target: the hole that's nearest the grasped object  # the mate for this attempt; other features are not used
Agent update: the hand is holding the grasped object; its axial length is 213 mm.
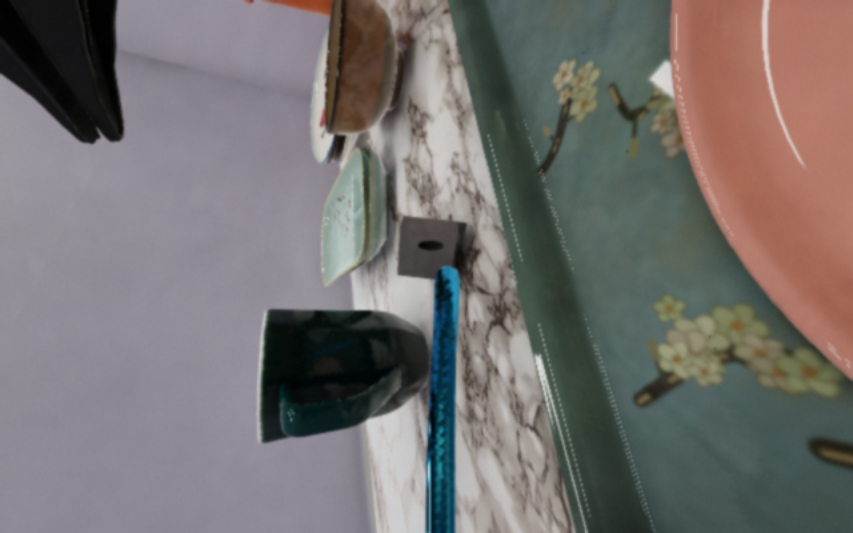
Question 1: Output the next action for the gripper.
Swing the grasped object's rear end 9° closer to the camera, pivoting on its leading end. Shift the grasped object 9.7 mm left and 1.2 mm farther from the camera. Then guide it straight in.
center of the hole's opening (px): (430, 245)
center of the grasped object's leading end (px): (447, 266)
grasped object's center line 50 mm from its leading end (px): (447, 353)
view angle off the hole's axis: 28°
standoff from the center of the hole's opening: 24.1 mm
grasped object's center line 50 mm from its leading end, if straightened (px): (446, 338)
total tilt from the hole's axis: 9°
